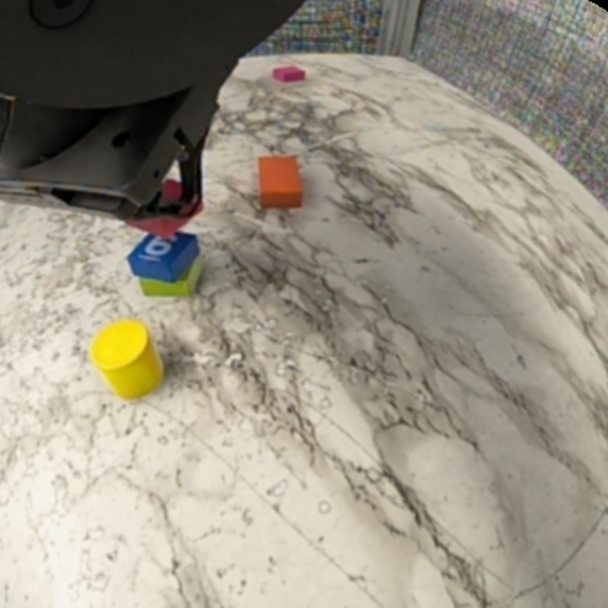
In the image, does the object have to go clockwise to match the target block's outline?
No.
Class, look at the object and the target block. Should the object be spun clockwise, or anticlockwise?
anticlockwise
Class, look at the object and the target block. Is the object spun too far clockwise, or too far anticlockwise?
clockwise
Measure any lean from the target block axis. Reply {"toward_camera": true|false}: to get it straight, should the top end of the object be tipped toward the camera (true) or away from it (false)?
{"toward_camera": false}
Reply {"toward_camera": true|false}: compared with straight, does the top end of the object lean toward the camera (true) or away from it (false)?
{"toward_camera": true}
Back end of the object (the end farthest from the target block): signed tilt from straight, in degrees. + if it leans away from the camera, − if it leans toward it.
-4.7°
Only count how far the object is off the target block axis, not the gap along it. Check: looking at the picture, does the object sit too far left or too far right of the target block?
Too far right
